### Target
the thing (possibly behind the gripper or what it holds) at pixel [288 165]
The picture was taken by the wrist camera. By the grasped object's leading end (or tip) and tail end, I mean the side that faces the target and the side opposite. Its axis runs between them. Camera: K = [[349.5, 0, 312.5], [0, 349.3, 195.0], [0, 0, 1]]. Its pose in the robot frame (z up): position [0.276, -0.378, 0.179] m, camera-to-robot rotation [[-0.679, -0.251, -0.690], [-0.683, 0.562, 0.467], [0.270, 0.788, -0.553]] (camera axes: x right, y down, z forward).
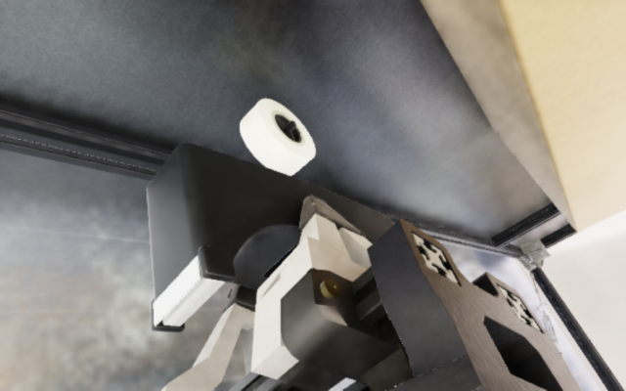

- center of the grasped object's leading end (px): (290, 215)
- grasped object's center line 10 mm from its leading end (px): (296, 228)
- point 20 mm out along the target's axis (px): (296, 190)
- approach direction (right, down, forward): [-0.27, -0.79, 0.55]
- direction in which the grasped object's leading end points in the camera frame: [-0.33, -0.69, 0.65]
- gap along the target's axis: 35.1 mm
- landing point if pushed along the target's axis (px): (277, 169)
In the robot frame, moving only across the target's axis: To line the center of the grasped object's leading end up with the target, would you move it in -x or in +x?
-x
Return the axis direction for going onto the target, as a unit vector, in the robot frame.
[0.00, 0.00, -1.00]
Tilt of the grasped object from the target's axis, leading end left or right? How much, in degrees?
4° left
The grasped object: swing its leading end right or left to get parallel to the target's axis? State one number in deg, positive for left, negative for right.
-4
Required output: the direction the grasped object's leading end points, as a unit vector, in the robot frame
[-0.05, 0.14, -0.99]
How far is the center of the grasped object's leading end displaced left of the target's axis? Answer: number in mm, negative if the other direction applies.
7.1
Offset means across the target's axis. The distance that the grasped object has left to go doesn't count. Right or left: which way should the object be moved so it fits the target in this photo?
right
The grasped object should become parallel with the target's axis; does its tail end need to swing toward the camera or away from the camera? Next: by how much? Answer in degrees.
7° away
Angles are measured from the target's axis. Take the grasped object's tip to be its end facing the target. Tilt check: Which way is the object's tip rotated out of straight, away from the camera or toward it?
The tip is rotated 7° away from the camera.
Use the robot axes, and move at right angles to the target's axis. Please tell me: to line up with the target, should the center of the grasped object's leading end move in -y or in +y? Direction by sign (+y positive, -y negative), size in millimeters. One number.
-6.0
